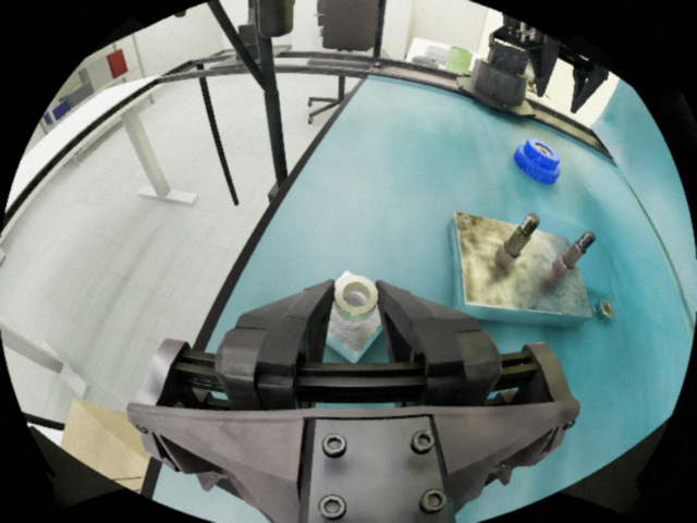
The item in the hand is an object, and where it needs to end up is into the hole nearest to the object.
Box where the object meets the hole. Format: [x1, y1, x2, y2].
[290, 260, 400, 370]
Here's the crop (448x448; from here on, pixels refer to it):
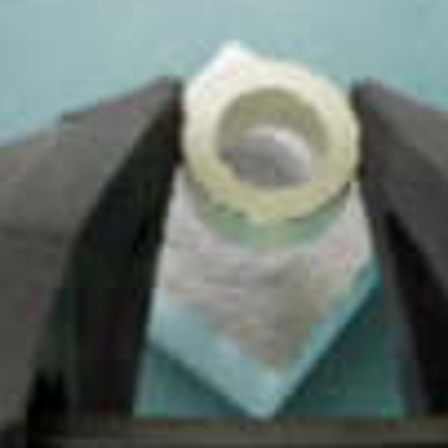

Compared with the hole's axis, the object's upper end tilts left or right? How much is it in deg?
0°

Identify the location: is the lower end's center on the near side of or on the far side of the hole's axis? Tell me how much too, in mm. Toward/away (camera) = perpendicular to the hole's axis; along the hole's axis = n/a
4 mm to the near side
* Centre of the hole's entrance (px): (235, 201)
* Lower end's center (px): (266, 173)
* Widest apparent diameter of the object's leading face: 169 px
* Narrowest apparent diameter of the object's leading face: 153 px
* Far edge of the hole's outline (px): (245, 129)
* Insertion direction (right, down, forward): [-0.05, 0.57, 0.82]
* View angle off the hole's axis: 25°
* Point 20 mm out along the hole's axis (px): (241, 145)
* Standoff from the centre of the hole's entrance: 19 mm
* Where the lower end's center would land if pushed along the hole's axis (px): (258, 225)
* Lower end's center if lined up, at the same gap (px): (241, 147)
